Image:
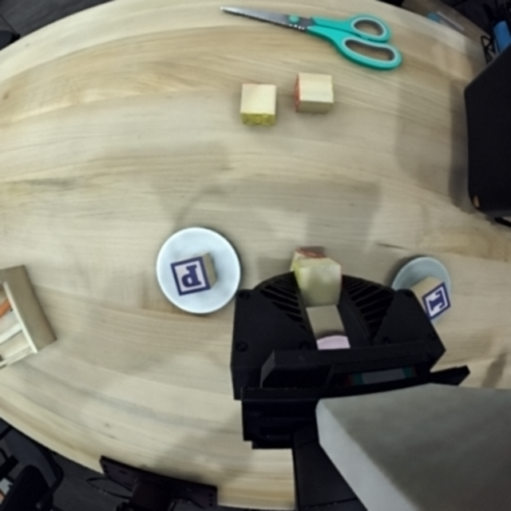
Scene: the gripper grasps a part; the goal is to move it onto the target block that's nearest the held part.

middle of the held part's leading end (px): (312, 276)
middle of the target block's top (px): (311, 274)
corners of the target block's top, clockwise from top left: (298, 252), (332, 260), (323, 295), (289, 288)
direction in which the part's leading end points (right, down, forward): [-0.01, -0.17, 0.99]
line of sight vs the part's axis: 19°

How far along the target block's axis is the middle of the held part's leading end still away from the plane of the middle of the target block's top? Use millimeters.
Can't tell exactly from nearly end-on: probably 0 to 19 mm. A side view would help.
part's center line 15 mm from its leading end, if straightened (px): (315, 280)
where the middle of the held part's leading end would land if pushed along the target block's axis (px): (310, 274)

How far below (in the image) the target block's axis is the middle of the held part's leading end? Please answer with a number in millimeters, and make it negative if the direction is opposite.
0.2

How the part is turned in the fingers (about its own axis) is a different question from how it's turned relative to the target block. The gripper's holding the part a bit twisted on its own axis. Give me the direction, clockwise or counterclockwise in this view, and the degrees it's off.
Counterclockwise, 5°

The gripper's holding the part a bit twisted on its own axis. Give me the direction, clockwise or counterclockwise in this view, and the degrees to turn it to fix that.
Clockwise, 5°

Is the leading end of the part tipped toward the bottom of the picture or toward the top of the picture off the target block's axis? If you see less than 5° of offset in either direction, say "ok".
ok

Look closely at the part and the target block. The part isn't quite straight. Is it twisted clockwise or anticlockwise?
anticlockwise

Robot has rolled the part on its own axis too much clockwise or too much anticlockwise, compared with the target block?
anticlockwise

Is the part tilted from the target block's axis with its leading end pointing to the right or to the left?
left

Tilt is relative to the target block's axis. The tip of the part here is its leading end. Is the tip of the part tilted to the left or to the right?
The tip is tilted to the left.
